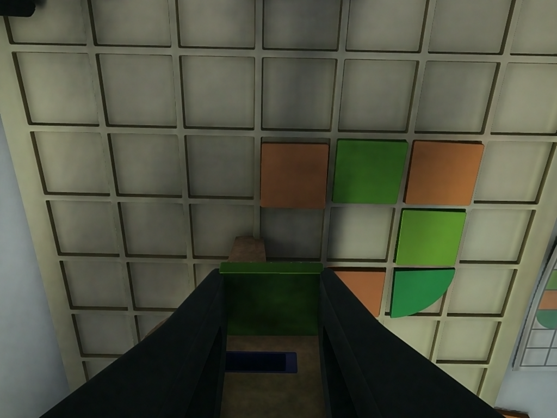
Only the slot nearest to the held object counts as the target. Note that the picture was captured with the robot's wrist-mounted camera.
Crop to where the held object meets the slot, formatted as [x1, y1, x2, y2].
[180, 128, 470, 418]
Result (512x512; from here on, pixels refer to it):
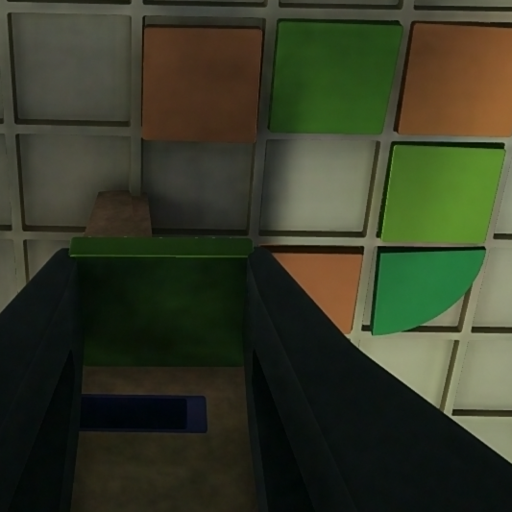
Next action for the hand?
Tilt the held object's back end 13.3° further from the camera, pivoting on its leading end. Move the held object 10.8 mm to the left and 3.3 mm nearer to the camera. Then push it straight in.
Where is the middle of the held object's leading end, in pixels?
(163, 357)
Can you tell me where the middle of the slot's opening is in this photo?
(97, 412)
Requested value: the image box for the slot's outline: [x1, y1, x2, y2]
[2, 395, 187, 429]
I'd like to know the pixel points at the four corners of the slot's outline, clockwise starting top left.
(10, 395), (187, 398), (187, 429), (2, 426)
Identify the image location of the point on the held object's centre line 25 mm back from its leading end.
(165, 252)
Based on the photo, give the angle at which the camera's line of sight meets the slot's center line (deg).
44.9°
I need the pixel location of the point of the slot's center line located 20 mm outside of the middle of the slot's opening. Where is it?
(93, 313)
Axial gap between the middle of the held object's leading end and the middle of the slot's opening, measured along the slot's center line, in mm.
8.1 mm
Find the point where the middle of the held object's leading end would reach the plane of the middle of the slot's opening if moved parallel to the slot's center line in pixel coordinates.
(163, 395)
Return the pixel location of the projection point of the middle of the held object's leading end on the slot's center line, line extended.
(95, 373)
